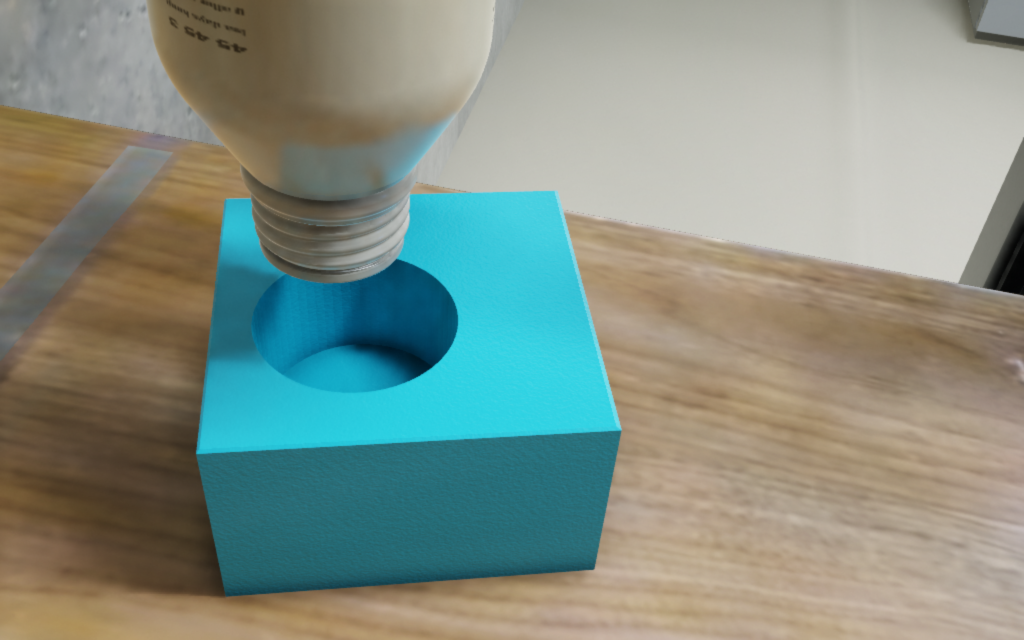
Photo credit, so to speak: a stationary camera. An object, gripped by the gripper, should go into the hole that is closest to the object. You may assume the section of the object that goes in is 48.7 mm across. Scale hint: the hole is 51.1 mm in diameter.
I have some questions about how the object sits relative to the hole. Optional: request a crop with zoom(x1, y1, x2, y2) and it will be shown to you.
zoom(190, 0, 770, 580)
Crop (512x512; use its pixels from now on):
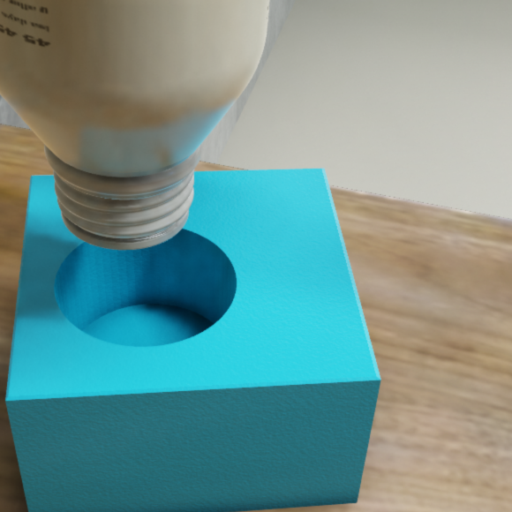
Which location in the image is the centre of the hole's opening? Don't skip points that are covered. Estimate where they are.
(146, 281)
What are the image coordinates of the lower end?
(125, 212)
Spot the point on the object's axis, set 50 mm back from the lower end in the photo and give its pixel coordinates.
(120, 36)
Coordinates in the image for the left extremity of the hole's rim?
(54, 286)
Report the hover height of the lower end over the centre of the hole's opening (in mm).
26.0 mm
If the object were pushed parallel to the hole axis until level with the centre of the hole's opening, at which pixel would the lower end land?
(130, 284)
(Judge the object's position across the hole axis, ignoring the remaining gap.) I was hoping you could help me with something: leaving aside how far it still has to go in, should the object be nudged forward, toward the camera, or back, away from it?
back
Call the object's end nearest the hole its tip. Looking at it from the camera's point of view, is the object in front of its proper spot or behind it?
front
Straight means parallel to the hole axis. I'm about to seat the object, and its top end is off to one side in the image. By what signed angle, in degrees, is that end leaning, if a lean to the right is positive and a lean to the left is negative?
1.5°
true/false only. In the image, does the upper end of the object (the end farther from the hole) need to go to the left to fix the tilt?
true
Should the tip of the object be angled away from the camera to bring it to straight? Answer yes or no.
yes
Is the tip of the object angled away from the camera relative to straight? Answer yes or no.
no
